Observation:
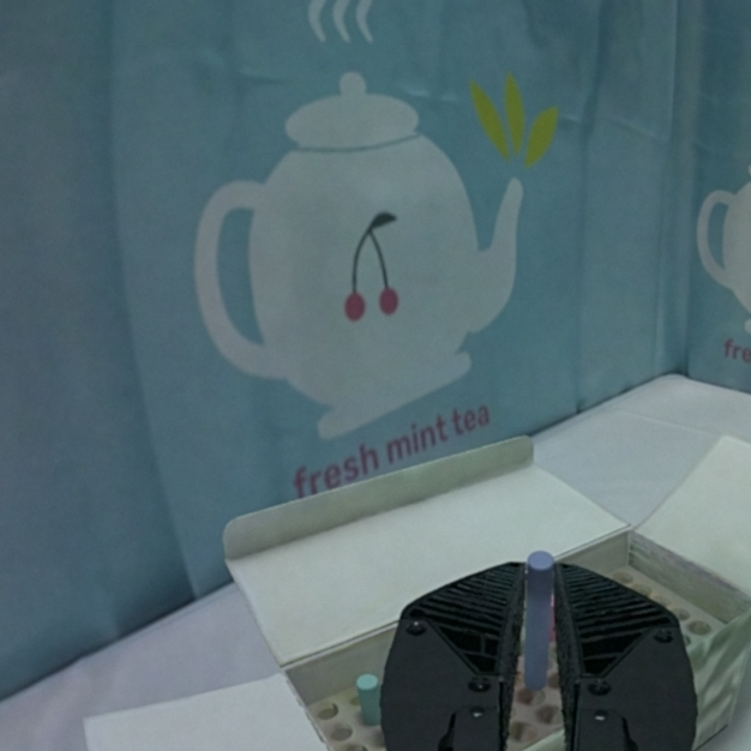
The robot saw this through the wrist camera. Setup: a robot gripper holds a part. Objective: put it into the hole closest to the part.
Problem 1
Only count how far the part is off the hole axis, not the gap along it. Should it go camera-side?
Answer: Yes.

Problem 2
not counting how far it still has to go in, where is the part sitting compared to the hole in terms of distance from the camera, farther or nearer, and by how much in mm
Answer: farther, 3.8 mm

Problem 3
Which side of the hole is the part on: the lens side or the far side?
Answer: the far side

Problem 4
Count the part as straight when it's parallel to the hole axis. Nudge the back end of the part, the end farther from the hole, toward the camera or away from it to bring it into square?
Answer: Away from it

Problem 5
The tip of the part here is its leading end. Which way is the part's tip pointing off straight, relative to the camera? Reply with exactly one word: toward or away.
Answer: away
